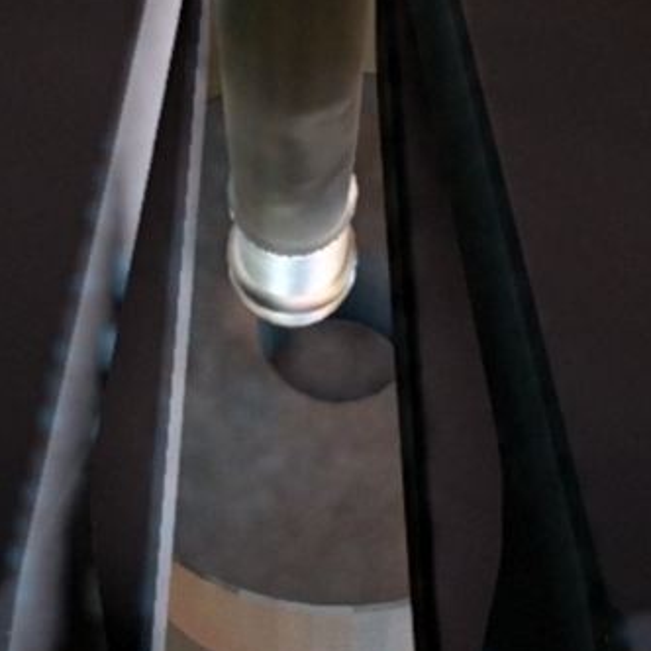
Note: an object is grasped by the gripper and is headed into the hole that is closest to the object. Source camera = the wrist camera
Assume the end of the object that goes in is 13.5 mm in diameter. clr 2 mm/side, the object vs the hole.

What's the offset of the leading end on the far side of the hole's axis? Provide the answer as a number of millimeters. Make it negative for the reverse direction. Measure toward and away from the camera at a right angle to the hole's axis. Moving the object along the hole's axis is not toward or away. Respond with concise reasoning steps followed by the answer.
Leading end at [291, 269], hole at [337, 323]
Gap along the axis ≈ 1.2 mm
Pushed straight in, it lands at [292, 272]
Its miss has a component of 50.7 px further from the camera
Scale that way ≈ 8.83 px/mm
Offset = 50.7 / 8.83 = 5.7 mm
Final answer: 5.7
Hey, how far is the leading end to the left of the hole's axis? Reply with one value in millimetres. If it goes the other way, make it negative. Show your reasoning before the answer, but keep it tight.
Leading end at [291, 269], hole at [337, 323]
Gap along the axis ≈ 1.2 mm
Pushed straight in, it lands at [292, 272]
Its miss has a component of 45.8 px to the left
Scale that way ≈ 9.21 px/mm
Offset = 45.8 / 9.21 = 5.0 mm
Final answer: 5.0
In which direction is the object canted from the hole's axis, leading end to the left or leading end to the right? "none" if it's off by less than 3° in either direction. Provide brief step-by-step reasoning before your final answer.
Leading end at [291, 269]
50 mm back along its center line: [291, 132]
If it were straight, that would be at [287, 77]
The difference has a component of 5.1 px to the right
At about 11.43 px/mm, that's 5.1 / 11.43 = 0.4 mm
Its back end leans asin(0.4 / 50) = 0° that way
Final answer: none
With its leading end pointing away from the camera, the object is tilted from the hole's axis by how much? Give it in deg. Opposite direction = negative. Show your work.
If it were straight, the object would be seen about 19° from end-on
It's seen about 14° from end-on
Its back end leans 19 - 14 = 5° nearer to the camera, so its leading end points further from the camera
Final answer: 5
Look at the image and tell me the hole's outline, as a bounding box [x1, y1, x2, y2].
[256, 246, 419, 403]
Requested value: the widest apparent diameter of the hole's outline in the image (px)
163 px
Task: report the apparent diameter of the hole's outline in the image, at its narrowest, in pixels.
156 px
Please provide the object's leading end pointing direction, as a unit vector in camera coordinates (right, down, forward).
[0.01, 0.37, 0.93]
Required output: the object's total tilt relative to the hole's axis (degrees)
6°
